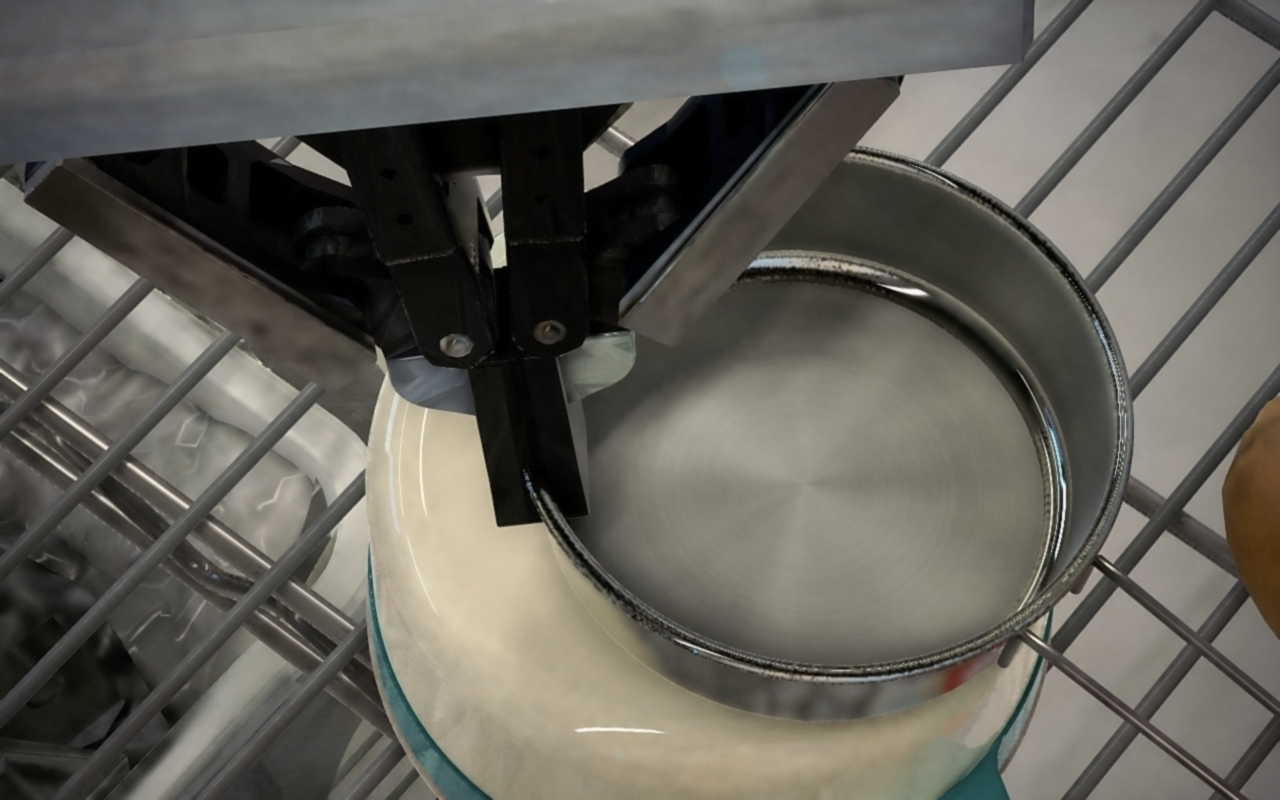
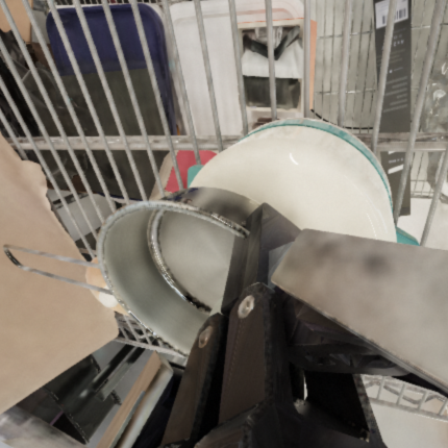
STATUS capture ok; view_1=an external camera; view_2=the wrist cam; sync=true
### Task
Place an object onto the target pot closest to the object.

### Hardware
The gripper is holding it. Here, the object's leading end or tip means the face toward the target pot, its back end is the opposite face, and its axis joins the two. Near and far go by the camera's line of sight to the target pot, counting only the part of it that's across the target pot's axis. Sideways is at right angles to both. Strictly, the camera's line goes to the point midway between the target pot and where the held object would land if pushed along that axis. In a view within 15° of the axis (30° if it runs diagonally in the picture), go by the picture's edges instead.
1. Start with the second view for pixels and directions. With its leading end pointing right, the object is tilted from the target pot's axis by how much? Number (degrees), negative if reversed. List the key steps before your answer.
Leading end at (229,265)
20 mm back along its center line: (209,293)
If it were straight, that would be at (210,292)
The difference has a component of 0.2 px left
At about 2.24 px/mm, that's 0.2 / 2.24 = 0.1 mm
Its back end leans asin(0.1 / 20) = 0° that way
Final answer: 0
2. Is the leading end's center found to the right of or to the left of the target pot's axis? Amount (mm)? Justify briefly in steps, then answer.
Leading end at (229,265), target pot at (275,260)
Gap along the axis ≈ 14.0 mm
Pushed straight on, it lands at (239,250)
Its miss has a component of 36.5 px left
Scale that way ≈ 1.83 px/mm
Offset = 36.5 / 1.83 = 19.9 mm
Final answer: Left, 19.9 mm
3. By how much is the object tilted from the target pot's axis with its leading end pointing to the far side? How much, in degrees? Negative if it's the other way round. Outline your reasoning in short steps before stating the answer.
Leading end at (229,265)
20 mm back along its center line: (209,293)
If it were straight, that would be at (210,292)
The difference has a component of 1.5 px to the far side
At about 1.41 px/mm, that's 1.5 / 1.41 = 1.1 mm
Its back end leans asin(1.1 / 20) = 3° that way, so its leading end points to the near side
Final answer: -3
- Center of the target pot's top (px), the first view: (719,444)
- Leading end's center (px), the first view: (804,488)
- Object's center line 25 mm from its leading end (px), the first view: (820,411)
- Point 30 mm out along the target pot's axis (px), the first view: (725,354)
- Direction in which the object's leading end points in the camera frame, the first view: [-0.07, 0.51, 0.86]
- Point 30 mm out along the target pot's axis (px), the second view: (257,299)
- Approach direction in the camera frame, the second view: [0.27, -0.52, 0.81]
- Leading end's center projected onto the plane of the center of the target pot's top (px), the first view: (800,527)
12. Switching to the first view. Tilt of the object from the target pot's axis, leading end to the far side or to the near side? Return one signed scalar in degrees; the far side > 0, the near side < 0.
-1
